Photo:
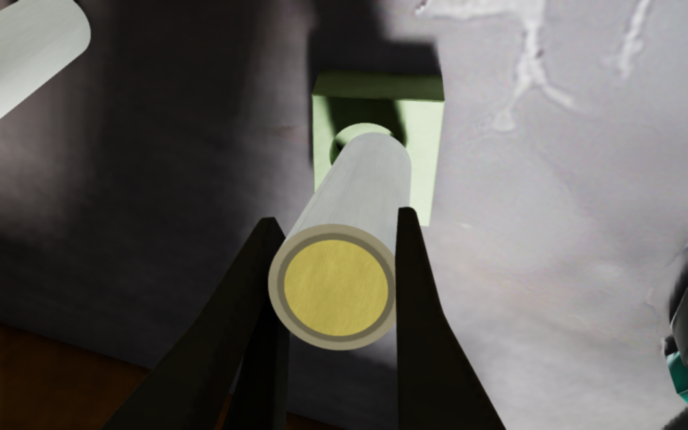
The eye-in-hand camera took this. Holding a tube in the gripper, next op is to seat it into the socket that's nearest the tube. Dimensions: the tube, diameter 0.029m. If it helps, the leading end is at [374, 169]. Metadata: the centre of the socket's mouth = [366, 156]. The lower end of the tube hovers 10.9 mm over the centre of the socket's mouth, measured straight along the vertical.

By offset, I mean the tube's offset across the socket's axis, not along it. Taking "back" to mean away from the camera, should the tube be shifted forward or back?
back

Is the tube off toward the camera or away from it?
toward

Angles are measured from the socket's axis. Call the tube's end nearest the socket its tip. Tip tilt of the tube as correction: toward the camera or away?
As correction, the tip should be tilted 18.0° toward the camera.

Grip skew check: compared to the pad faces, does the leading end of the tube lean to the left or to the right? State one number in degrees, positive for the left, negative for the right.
+2.2

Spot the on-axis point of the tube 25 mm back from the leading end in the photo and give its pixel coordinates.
[368, 185]

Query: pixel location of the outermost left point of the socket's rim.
[329, 152]

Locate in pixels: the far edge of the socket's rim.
[362, 187]

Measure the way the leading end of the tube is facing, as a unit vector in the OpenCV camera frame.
[0.12, -0.30, 0.95]

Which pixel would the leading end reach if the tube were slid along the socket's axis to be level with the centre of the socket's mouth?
[375, 155]
